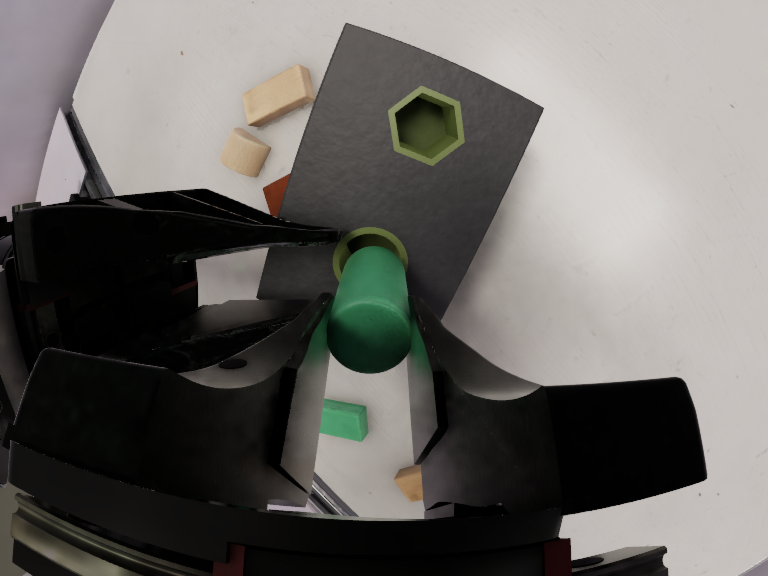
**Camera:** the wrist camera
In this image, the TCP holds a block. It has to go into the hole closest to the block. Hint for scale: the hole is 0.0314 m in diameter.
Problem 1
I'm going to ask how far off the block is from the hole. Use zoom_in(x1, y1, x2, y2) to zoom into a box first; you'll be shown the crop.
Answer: zoom_in(230, 170, 470, 410)
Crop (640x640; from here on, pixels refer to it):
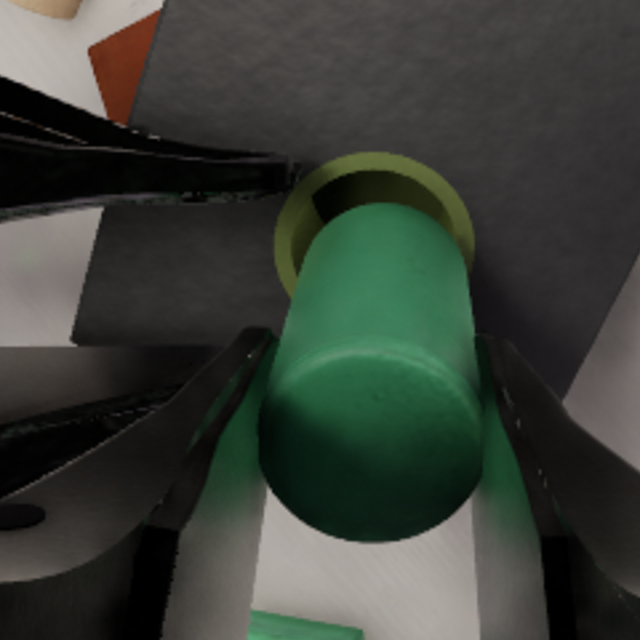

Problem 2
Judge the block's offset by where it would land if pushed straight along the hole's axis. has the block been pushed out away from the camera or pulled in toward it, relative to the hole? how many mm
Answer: pushed out away from the camera, 3.7 mm

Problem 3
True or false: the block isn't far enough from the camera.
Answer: False

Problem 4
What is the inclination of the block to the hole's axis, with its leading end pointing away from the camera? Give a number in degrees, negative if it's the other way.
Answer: 4

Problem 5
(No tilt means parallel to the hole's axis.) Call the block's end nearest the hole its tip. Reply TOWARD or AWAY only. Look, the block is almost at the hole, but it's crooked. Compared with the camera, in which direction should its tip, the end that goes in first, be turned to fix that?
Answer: TOWARD
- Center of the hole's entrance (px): (373,249)
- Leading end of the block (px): (383,280)
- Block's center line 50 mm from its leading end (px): (374,407)
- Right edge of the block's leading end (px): (466,287)
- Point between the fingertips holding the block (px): (380,323)
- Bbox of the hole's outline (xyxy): [291, 169, 456, 324]
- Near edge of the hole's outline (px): (379,169)
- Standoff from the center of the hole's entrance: 5.4 mm
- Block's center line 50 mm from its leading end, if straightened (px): (374,430)
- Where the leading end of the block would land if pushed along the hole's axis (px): (384,268)
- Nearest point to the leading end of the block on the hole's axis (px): (372,261)
